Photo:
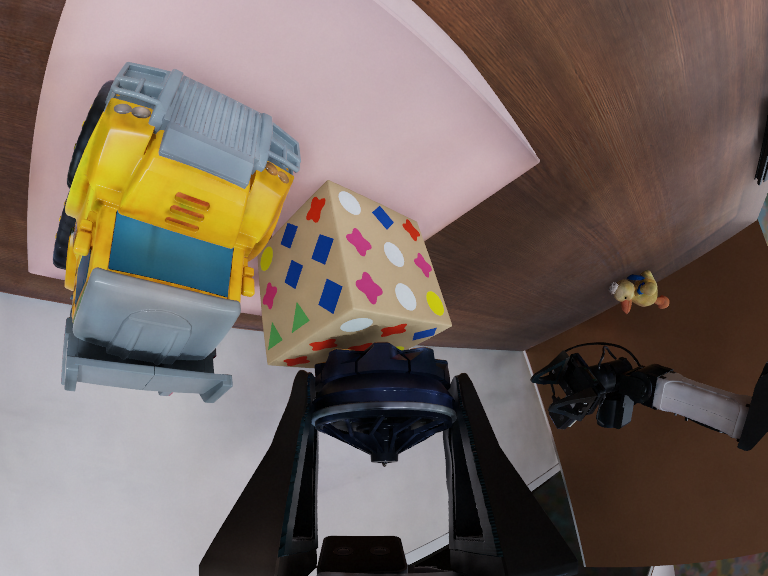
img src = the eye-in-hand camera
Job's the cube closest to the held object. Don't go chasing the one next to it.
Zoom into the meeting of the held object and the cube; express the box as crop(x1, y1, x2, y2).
crop(140, 136, 580, 576)
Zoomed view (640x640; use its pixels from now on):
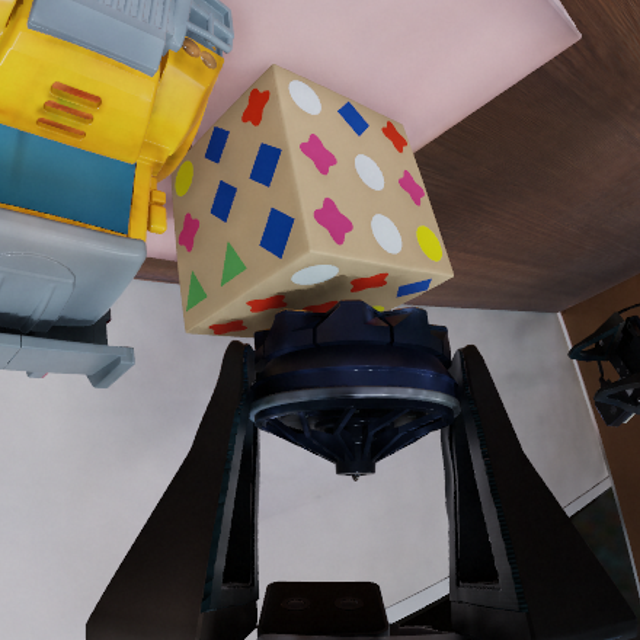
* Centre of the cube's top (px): (321, 309)
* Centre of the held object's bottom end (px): (350, 332)
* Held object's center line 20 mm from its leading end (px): (352, 408)
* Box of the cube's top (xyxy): [184, 254, 456, 343]
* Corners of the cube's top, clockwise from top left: (184, 336), (311, 254), (456, 279), (327, 343)
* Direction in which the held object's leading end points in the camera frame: [-0.02, -0.85, 0.52]
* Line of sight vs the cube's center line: 73 degrees
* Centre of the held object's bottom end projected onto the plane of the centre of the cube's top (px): (342, 296)
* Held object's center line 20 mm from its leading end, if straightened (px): (368, 407)
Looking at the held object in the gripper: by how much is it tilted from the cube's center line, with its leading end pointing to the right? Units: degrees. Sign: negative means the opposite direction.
11
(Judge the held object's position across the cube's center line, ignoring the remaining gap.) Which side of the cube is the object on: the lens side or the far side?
the lens side
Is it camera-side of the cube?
Yes.
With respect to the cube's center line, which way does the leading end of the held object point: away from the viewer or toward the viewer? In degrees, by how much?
6 degrees away
